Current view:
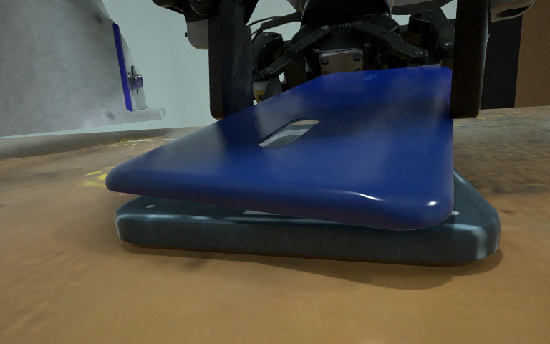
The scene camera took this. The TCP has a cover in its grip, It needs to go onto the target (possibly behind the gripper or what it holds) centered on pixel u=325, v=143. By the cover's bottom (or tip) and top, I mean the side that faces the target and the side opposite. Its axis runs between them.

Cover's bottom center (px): [341, 108]
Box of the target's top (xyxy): [88, 118, 528, 233]
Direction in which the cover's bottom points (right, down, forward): [0.12, 0.92, 0.37]
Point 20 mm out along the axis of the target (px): [323, 95]
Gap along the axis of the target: 14.5 mm
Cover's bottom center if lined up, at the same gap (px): [324, 109]
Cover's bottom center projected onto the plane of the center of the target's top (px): [342, 143]

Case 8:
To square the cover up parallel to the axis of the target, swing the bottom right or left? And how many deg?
Left, 0.9°

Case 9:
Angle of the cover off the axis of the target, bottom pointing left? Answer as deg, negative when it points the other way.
-0.9

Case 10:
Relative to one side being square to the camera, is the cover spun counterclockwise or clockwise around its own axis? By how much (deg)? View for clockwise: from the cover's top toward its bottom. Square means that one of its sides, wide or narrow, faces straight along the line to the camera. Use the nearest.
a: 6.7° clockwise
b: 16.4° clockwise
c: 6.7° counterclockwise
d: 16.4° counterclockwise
b

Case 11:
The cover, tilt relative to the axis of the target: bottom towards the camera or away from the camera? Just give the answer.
Away

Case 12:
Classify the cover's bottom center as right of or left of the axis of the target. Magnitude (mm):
Right, 6.8 mm

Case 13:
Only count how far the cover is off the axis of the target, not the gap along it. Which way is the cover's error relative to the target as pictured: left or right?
Right

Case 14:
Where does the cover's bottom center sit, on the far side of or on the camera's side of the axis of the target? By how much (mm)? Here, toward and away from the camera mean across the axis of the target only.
Can't tell exactly from this view: somewhere between 10.0 mm to the camera's side and 1.0 mm to the far side. I'd look again from closer, or from another side.

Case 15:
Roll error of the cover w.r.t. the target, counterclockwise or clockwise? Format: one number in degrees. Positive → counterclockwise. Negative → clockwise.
-11.4

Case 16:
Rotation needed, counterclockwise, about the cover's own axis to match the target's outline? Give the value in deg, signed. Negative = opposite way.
11.4
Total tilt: 8.4°
